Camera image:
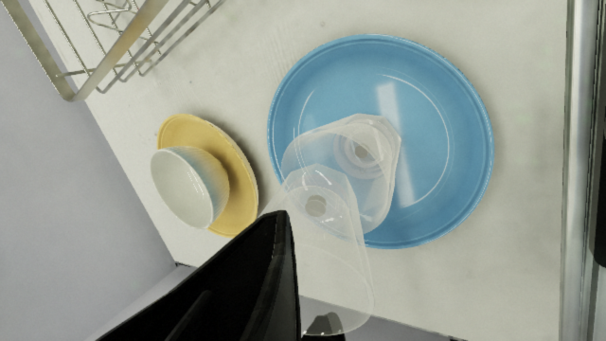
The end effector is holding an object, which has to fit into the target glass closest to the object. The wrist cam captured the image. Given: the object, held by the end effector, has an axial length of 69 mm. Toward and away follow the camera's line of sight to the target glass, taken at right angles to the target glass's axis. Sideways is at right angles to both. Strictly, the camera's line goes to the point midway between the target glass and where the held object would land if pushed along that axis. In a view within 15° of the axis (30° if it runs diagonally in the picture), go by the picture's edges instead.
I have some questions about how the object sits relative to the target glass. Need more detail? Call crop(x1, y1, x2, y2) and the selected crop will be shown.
crop(170, 40, 450, 320)
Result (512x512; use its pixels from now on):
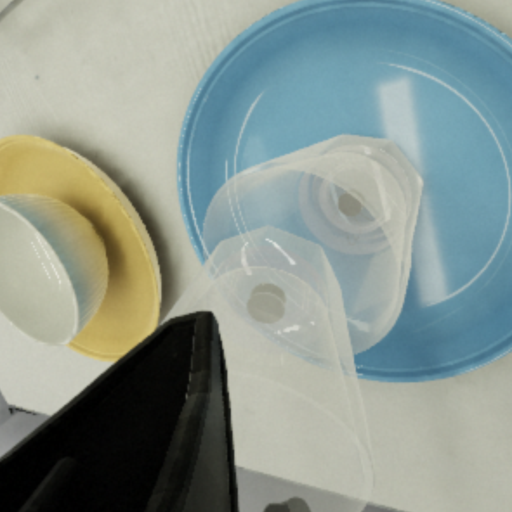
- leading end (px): [271, 282]
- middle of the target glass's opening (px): [292, 268]
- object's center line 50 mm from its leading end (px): [245, 398]
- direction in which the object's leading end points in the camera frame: [0.19, -0.52, 0.84]
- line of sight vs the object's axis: 38°
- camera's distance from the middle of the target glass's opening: 17.4 cm
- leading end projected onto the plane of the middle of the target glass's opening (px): [290, 262]
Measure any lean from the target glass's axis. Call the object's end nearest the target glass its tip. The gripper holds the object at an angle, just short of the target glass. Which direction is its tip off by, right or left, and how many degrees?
Left, 18 degrees
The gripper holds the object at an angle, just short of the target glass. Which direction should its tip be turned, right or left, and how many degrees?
Right, 18 degrees
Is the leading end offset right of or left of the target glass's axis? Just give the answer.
left
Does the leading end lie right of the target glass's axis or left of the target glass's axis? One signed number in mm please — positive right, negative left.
-2.1
